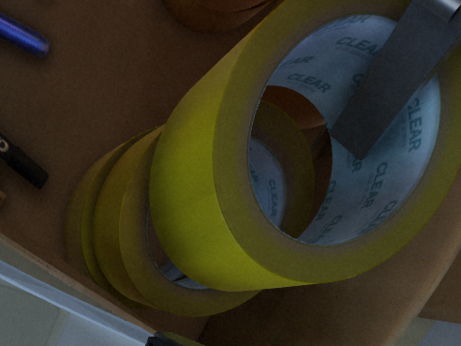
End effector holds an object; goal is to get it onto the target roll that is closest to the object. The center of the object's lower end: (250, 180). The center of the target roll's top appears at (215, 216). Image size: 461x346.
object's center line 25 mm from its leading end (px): (283, 165)
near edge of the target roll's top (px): (117, 232)
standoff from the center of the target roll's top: 18.5 mm
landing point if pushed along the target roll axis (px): (232, 184)
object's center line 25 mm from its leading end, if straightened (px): (279, 174)

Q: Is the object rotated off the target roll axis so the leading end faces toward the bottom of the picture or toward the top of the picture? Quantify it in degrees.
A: down, 8°

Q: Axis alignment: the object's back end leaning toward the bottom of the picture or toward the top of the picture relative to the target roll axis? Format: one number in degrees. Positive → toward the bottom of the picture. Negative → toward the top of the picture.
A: -8

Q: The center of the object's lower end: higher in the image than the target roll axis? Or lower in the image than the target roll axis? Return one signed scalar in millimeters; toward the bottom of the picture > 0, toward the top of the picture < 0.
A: -15.8

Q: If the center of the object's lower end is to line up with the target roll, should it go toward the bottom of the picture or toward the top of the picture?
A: down

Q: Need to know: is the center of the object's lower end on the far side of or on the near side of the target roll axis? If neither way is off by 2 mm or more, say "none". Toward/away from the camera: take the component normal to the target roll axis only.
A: far side

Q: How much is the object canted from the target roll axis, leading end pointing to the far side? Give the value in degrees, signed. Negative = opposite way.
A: -4

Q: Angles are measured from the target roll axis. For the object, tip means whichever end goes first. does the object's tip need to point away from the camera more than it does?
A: yes
